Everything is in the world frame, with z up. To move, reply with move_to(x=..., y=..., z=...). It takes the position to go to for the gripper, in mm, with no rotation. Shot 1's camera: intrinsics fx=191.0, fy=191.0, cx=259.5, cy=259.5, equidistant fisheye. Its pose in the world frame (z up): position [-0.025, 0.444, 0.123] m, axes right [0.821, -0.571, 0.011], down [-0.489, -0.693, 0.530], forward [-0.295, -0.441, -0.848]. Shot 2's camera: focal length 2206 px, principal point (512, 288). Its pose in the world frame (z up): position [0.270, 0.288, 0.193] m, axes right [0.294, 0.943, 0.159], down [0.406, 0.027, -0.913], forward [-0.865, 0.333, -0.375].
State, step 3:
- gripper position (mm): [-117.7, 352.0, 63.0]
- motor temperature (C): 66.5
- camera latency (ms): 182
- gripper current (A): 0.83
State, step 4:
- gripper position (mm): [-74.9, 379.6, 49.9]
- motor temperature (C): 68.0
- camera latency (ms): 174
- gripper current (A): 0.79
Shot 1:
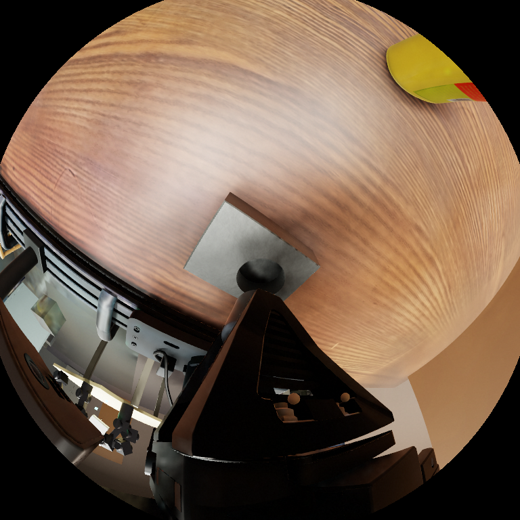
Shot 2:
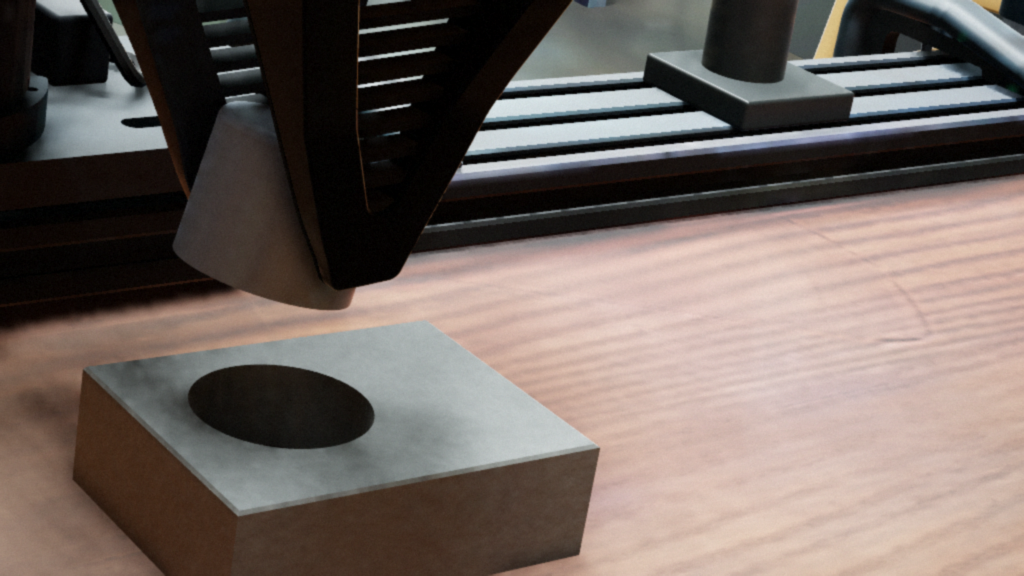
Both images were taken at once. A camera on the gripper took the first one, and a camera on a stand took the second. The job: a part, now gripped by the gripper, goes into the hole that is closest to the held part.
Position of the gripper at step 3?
[-117.7, 352.0, 63.0]
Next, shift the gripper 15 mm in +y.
move_to(x=-74.9, y=394.6, z=49.9)
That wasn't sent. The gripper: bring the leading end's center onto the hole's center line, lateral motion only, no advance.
move_to(x=-70.7, y=385.0, z=49.9)
